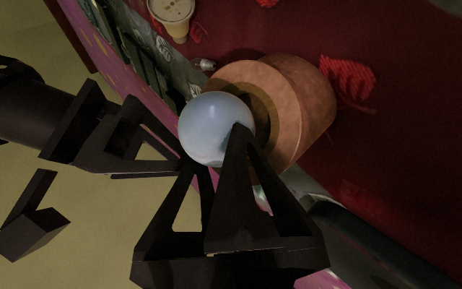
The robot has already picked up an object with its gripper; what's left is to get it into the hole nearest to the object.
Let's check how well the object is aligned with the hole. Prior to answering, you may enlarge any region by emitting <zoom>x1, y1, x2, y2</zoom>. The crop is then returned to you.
<zoom>150, 50, 280, 180</zoom>
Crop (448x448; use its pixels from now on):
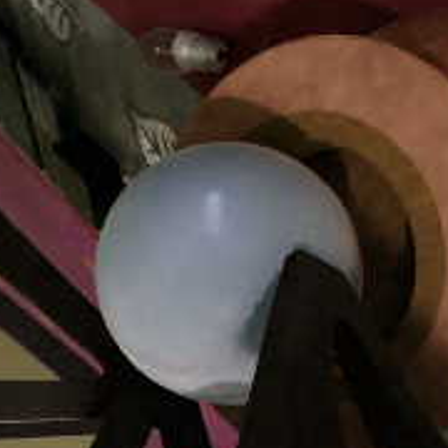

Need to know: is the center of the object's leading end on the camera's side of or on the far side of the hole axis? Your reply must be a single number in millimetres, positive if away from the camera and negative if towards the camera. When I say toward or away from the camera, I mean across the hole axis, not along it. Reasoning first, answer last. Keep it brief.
Leading end at (261, 270), hole at (301, 262)
Gap along the axis ≈ 10.0 mm
Pushed straight in, it lands at (284, 267)
Its miss has a component of 17.7 px away from the camera
Scale that way ≈ 3.2 px/mm
Offset = 17.7 / 3.2 = 5.5 mm
Final answer: 5.5

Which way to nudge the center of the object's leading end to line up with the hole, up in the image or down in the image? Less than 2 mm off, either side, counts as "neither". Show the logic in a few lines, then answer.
Leading end at (261, 270), hole at (301, 262)
Gap along the axis ≈ 10.0 mm
Pushed straight in, it lands at (284, 267)
Its miss has a component of 3.9 px down in the image
Scale that way ≈ 3.89 px/mm
Offset = 3.9 / 3.89 = 1.0 mm
Final answer: neither

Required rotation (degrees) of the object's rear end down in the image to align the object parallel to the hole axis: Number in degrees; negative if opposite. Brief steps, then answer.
Leading end at (261, 270)
30 mm back along its center line: (176, 282)
If it were straight, that would be at (176, 279)
The difference has a component of 3.4 px down in the image
At about 4.76 px/mm, that's 3.4 / 4.76 = 0.7 mm
Its rear end leans asin(0.7 / 30) = 1° that way, so its leading end points up in the image
Final answer: -1
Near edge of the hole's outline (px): (415, 250)
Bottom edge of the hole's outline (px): (313, 381)
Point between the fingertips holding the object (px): (230, 318)
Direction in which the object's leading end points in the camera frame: [0.58, -0.16, 0.80]
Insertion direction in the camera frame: [0.58, -0.13, 0.81]
